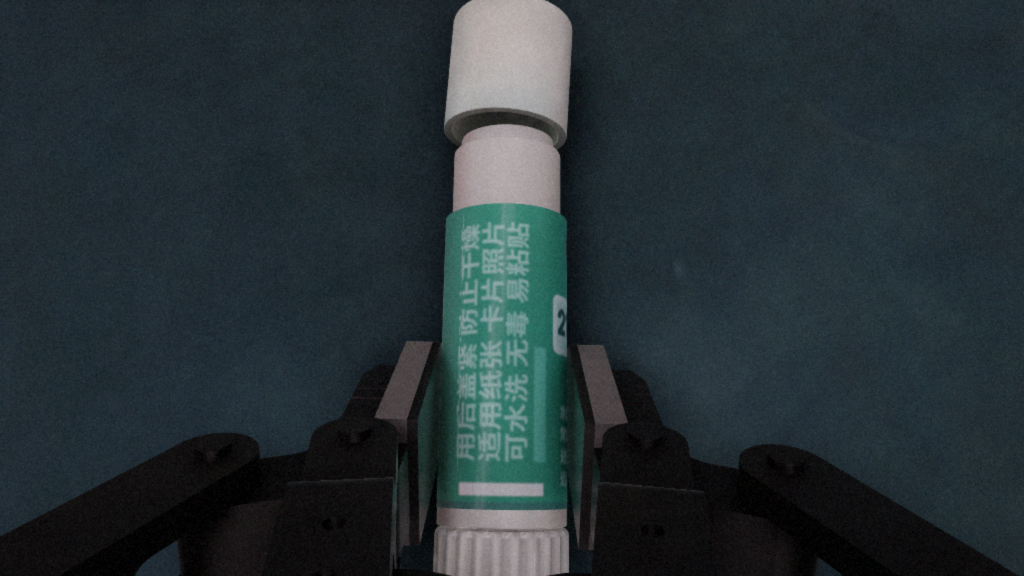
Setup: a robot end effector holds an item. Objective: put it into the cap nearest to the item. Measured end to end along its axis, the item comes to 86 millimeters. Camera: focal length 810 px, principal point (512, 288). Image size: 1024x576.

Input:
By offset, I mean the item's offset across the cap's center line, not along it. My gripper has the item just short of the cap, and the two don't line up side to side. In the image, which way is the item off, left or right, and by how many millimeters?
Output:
Right, 0.6 mm

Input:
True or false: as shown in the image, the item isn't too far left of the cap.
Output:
True

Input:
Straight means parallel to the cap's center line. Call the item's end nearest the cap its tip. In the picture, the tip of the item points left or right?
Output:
left

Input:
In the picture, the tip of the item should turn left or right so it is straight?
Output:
right
